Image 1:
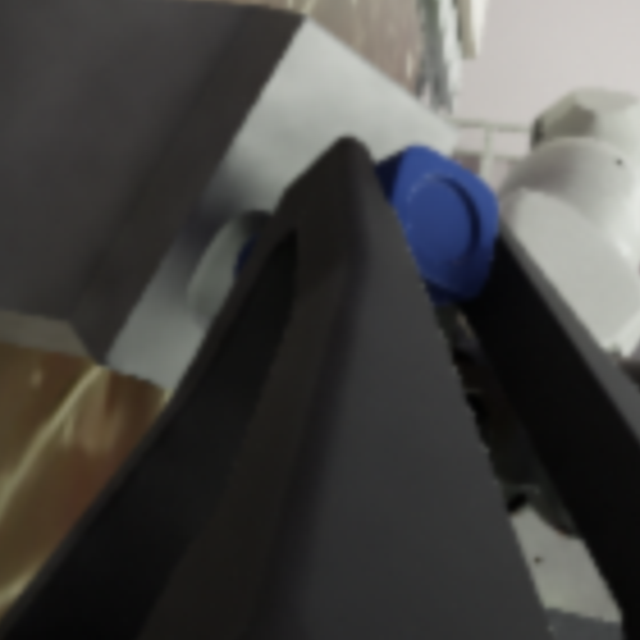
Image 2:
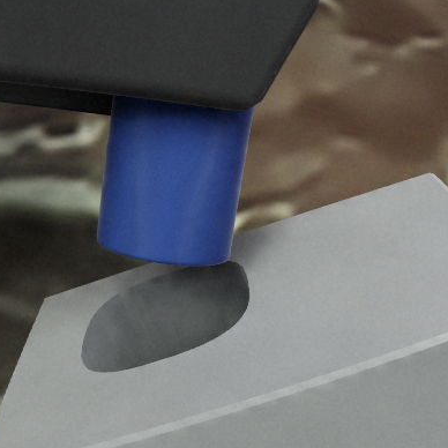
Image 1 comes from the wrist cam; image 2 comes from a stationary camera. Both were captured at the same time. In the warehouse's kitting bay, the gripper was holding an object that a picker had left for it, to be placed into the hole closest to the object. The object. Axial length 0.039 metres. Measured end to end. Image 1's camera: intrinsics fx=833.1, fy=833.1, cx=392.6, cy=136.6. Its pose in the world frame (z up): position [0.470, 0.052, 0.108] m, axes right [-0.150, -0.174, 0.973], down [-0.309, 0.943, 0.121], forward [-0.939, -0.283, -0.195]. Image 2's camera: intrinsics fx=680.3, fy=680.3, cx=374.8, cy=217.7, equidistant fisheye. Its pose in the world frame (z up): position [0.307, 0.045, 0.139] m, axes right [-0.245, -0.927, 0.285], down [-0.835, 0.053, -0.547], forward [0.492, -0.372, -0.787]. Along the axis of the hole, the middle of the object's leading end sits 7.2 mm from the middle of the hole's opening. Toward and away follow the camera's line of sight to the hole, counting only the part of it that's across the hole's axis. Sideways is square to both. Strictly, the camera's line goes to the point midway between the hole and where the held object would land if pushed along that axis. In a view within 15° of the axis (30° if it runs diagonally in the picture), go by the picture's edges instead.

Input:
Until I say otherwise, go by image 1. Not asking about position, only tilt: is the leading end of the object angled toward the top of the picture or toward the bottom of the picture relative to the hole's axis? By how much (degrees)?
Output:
Down, 25 degrees
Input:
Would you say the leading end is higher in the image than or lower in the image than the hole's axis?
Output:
Higher
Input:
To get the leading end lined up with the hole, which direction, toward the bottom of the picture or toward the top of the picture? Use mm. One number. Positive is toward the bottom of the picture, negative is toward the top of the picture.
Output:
+2.3
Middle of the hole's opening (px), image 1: [258, 280]
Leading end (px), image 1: [281, 279]
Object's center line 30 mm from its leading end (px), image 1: [398, 237]
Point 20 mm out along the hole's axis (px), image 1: [320, 330]
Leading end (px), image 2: [163, 248]
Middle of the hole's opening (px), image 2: [164, 311]
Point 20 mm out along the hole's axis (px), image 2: [100, 157]
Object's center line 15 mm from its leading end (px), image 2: [181, 120]
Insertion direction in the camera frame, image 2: [0.24, 0.88, 0.40]
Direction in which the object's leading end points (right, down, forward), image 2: [-0.18, 0.98, 0.12]
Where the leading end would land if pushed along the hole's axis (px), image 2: [184, 300]
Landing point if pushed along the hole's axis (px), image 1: [260, 263]
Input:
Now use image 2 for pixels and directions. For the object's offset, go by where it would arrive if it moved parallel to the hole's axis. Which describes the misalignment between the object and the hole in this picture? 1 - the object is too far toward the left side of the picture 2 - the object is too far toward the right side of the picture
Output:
2
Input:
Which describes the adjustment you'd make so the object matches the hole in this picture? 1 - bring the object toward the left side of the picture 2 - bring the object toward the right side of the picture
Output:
1
